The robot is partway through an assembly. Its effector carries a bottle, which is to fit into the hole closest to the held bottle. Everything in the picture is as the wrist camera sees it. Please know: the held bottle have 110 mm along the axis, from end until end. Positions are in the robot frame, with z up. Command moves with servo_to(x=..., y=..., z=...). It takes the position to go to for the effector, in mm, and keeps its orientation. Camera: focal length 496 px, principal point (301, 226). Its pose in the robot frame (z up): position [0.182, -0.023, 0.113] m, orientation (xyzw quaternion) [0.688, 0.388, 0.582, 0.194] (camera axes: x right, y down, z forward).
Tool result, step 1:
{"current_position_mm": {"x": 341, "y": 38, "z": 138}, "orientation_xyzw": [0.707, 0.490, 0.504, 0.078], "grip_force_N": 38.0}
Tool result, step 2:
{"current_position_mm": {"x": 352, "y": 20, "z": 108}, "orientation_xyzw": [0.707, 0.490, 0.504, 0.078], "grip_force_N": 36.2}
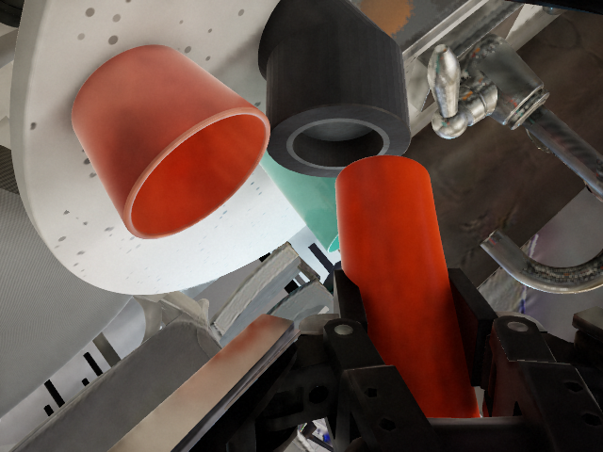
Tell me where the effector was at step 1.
{"x": 341, "y": 38, "z": 138}
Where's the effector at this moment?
{"x": 352, "y": 20, "z": 108}
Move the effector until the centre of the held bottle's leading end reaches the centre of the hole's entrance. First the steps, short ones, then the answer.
Now at {"x": 352, "y": 20, "z": 108}
Move by {"x": 9, "y": 0, "z": -24}
x: 352 + 9 = 361
y: 20 + 0 = 20
z: 108 - 24 = 84
=> servo_to(x=361, y=20, z=84)
